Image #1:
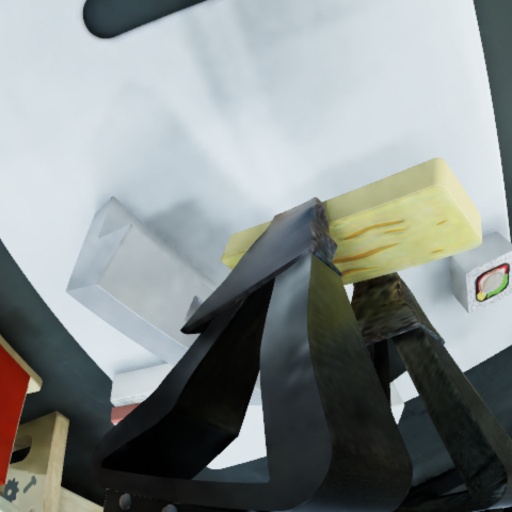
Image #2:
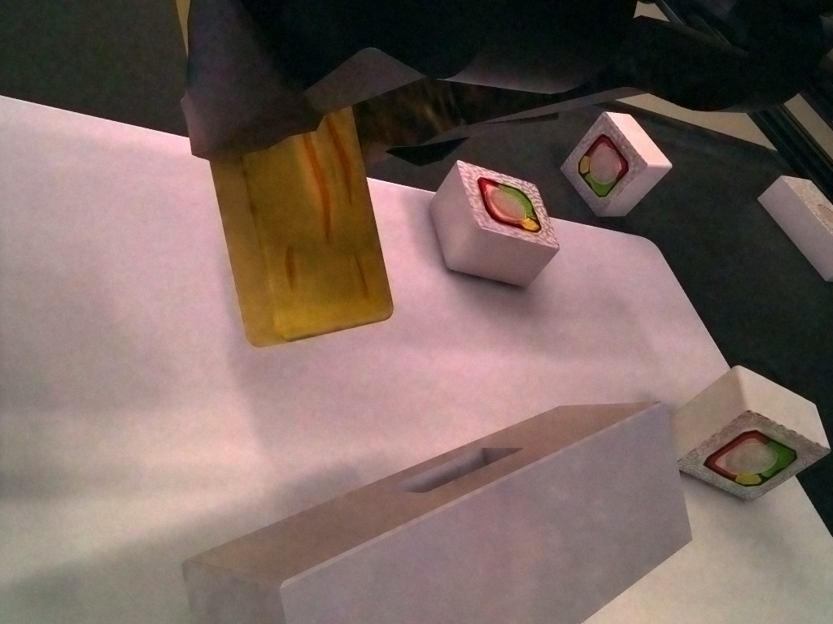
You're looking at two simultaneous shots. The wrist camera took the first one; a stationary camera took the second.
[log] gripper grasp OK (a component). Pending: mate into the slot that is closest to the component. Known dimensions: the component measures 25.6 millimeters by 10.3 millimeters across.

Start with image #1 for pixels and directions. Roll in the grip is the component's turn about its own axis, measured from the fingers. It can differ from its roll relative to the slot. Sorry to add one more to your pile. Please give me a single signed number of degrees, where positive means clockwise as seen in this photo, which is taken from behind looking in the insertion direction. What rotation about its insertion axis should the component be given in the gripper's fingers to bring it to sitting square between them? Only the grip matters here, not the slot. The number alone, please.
-5

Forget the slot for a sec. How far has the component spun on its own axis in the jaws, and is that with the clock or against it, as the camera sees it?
5 degrees with the clock

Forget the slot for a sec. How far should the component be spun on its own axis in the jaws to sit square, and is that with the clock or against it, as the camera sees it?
5 degrees against the clock

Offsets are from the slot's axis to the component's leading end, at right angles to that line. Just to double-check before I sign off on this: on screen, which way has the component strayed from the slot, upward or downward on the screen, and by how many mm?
Upward, 18 mm

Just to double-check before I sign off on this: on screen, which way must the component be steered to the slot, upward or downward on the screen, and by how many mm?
Downward, 18 mm
